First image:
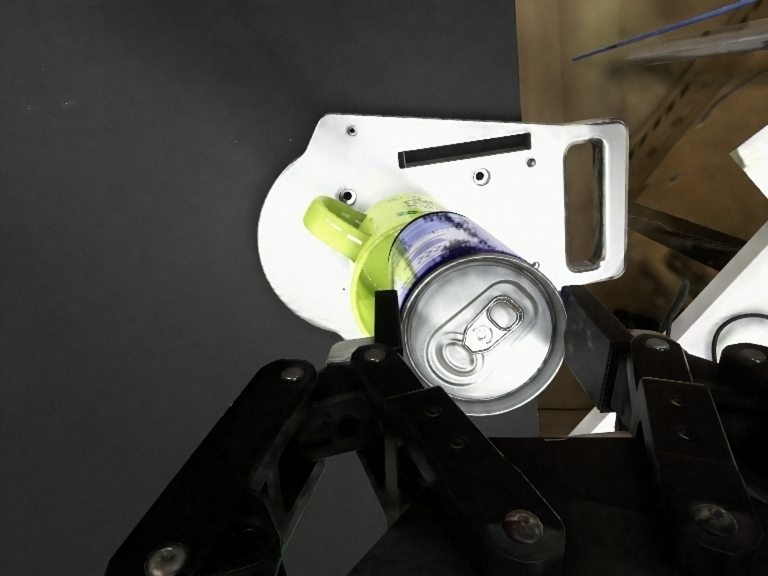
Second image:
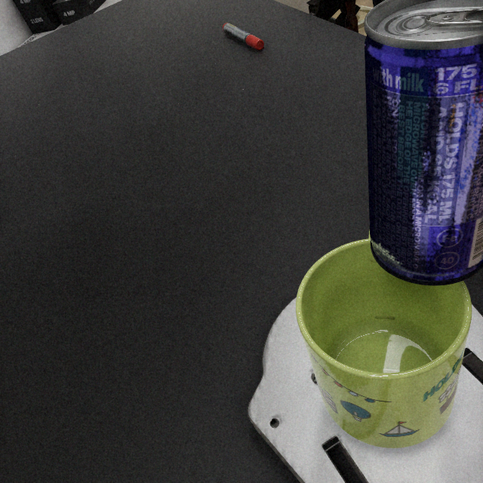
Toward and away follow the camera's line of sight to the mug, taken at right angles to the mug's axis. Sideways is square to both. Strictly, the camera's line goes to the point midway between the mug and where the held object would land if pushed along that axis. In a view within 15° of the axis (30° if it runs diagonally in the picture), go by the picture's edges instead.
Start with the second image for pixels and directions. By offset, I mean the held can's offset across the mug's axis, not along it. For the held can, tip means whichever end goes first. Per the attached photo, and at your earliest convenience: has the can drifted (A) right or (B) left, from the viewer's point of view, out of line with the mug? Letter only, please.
A
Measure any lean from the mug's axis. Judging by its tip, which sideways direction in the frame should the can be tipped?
Right
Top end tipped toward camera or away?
away
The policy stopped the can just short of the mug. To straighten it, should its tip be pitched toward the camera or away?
Its tip should be pitched away from the camera.
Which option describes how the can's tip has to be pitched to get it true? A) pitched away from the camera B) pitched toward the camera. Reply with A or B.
A
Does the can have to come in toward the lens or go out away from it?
in
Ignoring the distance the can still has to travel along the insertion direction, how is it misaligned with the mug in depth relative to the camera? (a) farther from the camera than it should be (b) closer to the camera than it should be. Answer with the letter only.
a
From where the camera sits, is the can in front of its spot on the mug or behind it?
behind
